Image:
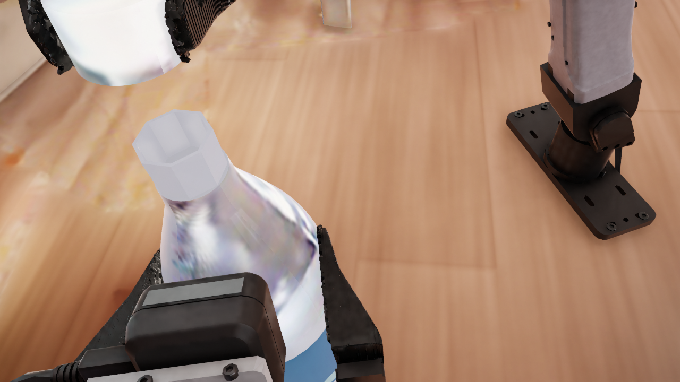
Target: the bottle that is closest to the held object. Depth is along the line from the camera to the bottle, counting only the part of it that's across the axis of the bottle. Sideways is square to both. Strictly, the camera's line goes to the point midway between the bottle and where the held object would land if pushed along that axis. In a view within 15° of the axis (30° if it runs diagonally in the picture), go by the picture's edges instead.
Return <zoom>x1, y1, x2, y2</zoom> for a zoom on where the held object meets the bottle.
<zoom>0, 0, 270, 270</zoom>
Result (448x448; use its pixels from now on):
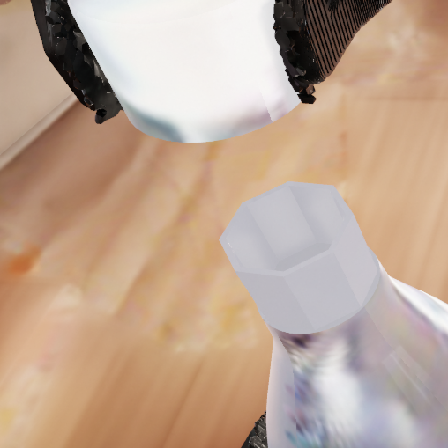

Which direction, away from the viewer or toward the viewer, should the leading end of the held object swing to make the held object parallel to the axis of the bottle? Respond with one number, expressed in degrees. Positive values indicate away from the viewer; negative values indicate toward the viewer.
0.3

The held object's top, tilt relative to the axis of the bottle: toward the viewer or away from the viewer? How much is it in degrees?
0.3° away

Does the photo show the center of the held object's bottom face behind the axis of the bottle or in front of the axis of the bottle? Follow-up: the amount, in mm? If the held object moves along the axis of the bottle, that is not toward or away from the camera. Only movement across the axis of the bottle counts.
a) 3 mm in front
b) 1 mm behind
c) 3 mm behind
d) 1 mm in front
c

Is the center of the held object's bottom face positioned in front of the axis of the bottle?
No

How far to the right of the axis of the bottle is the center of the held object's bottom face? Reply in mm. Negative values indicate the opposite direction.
1

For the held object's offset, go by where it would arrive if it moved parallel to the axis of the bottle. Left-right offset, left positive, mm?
-1 mm

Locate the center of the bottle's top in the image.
[287, 226]

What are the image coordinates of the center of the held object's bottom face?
[222, 90]

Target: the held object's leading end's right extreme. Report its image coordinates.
[311, 62]

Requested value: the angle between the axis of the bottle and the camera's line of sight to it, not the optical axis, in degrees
49.5

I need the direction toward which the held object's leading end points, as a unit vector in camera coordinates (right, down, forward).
[0.02, 0.64, 0.77]

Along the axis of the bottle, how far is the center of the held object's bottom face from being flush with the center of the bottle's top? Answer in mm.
34 mm

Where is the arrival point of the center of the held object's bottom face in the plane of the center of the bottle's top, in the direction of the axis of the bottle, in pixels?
[287, 216]

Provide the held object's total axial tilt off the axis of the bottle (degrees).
4.5
